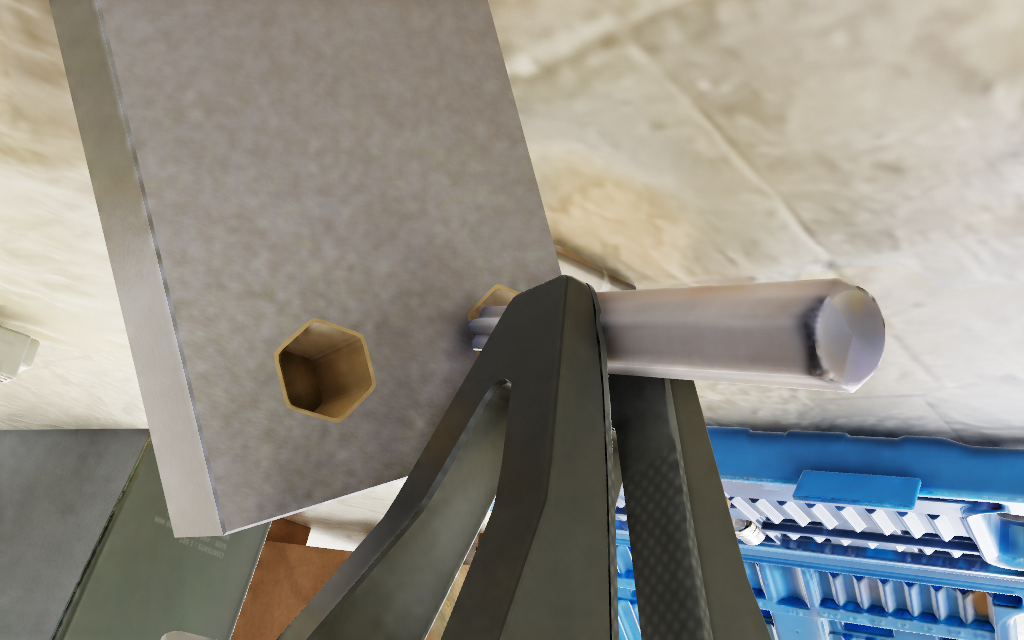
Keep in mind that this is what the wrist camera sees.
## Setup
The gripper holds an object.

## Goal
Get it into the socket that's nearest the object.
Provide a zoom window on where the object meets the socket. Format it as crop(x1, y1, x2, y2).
crop(320, 210, 560, 450)
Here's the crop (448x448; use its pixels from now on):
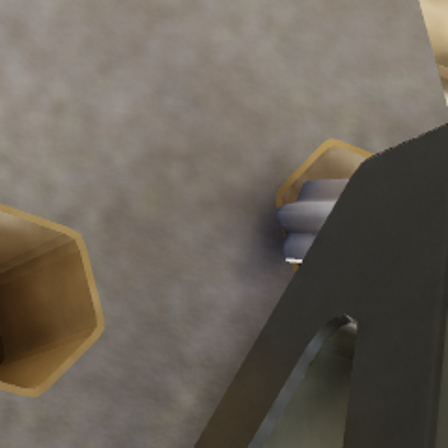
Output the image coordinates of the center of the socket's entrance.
[352, 223]
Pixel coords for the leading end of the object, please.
[312, 227]
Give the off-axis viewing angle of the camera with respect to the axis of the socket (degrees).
34.4°
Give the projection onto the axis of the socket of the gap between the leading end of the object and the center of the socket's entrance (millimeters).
1 mm
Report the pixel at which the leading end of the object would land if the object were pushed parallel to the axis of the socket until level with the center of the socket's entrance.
[307, 229]
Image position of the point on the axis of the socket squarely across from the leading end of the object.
[358, 221]
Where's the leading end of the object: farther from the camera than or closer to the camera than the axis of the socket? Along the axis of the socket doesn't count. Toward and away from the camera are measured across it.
Closer
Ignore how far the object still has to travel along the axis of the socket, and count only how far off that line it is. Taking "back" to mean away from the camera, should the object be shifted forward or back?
back
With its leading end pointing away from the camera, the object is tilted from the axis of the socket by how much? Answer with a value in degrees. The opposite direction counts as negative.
7.5
